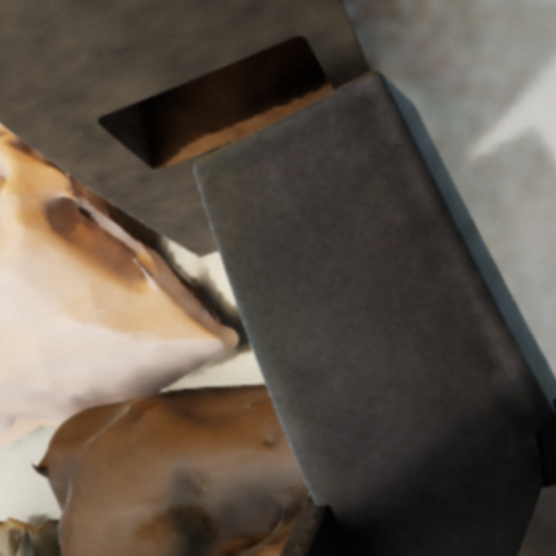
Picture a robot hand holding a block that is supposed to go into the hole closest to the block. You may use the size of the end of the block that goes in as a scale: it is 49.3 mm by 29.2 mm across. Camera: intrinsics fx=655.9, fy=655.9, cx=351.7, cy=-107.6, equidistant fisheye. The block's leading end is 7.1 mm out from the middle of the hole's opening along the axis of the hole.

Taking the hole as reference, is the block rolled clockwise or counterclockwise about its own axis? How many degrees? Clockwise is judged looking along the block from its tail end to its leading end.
counterclockwise, 11 degrees

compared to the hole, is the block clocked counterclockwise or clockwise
counterclockwise

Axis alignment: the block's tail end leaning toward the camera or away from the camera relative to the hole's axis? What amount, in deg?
away, 6 degrees

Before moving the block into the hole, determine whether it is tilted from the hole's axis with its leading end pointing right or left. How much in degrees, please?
left, 1 degree

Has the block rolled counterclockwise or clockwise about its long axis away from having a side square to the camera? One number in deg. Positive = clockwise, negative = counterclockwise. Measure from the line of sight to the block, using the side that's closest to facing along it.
-17

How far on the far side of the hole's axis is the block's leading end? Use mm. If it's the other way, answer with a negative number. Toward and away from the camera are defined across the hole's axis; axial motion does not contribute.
8.4

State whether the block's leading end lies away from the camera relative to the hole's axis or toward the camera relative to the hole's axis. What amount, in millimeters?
away, 8.4 mm
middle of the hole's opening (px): (221, 110)
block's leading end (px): (304, 130)
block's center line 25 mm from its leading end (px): (343, 224)
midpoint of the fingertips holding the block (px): (459, 480)
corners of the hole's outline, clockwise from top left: (93, 119), (303, 32), (337, 97), (155, 171)
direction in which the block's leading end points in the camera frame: [-0.37, -0.67, 0.64]
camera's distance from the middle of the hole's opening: 15.4 cm
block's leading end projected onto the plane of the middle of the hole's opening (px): (295, 106)
